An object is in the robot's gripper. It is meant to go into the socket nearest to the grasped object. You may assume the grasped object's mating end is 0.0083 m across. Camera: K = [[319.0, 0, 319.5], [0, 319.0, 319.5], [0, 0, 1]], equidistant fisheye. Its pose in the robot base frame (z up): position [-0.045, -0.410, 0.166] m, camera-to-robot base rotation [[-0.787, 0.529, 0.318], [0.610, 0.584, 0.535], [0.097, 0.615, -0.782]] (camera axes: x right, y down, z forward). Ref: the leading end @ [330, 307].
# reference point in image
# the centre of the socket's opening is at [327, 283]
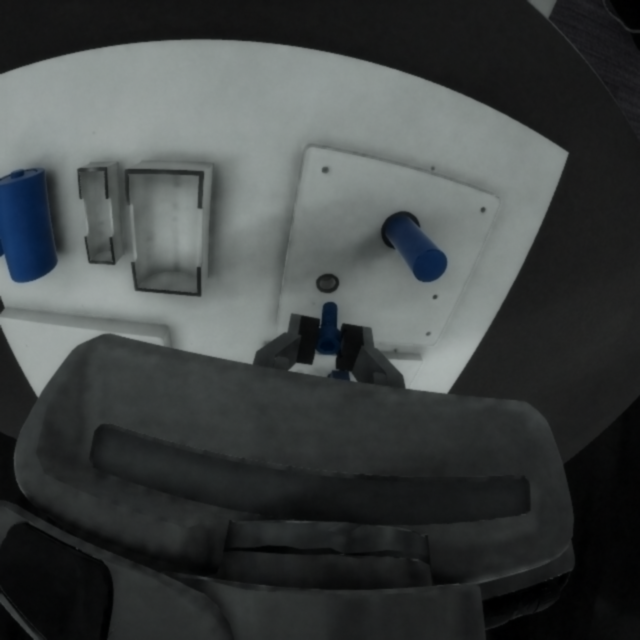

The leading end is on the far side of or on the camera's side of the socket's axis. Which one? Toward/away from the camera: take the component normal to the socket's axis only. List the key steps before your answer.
Leading end at [330, 307], socket at [327, 283]
Gap along the axis ≈ 10.1 mm
Pushed straight in, it lands at [327, 297]
Its miss has a component of 13.4 px away from the camera
Scale that way ≈ 1.48 px/mm
Offset = 13.4 / 1.48 = 9.1 mm
Answer: Far side
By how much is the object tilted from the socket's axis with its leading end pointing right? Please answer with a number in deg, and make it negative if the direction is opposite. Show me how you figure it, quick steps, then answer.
Leading end at [330, 307]
20 mm back along its center line: [328, 333]
If it were straight, that would be at [335, 331]
The difference has a component of 6.9 px left
At about 2.01 px/mm, that's 6.9 / 2.01 = 3.4 mm
Its tail end leans asin(3.4 / 20) = 10° that way, so its leading end points right
Answer: 10
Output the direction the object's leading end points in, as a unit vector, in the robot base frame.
[-0.18, 0.02, -0.98]
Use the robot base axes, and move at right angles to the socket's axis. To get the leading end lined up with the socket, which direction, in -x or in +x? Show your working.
Move right ≈ 1.5 mm, along [-0.89, 0.45, 0.00]
Move away from the camera ≈ -9.0 mm, along [0.45, 0.89, 0.00]
x: 1.5 × -0.89 + -9.0 × 0.45 = -5.4 mm
Answer: -x
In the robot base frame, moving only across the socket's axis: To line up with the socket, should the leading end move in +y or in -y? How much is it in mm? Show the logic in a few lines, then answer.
Move right ≈ 1.5 mm, along [-0.89, 0.45, 0.00]
Move away from the camera ≈ -9.0 mm, along [0.45, 0.89, 0.00]
y: 1.5 × 0.45 + -9.0 × 0.89 = -7.3 mm
Answer: 7.3 mm -y
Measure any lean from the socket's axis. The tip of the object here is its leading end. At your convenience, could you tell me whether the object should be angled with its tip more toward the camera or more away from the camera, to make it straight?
Away
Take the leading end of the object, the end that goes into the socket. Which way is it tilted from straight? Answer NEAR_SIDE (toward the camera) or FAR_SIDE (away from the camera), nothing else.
NEAR_SIDE
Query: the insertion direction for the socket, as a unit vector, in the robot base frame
[0.00, 0.00, -1.00]
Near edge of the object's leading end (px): [328, 301]
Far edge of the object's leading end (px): [331, 313]
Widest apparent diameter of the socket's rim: 16 px
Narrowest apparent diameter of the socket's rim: 13 px
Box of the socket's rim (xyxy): [319, 276, 335, 290]
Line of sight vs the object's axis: 41°
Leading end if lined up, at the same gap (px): [329, 293]
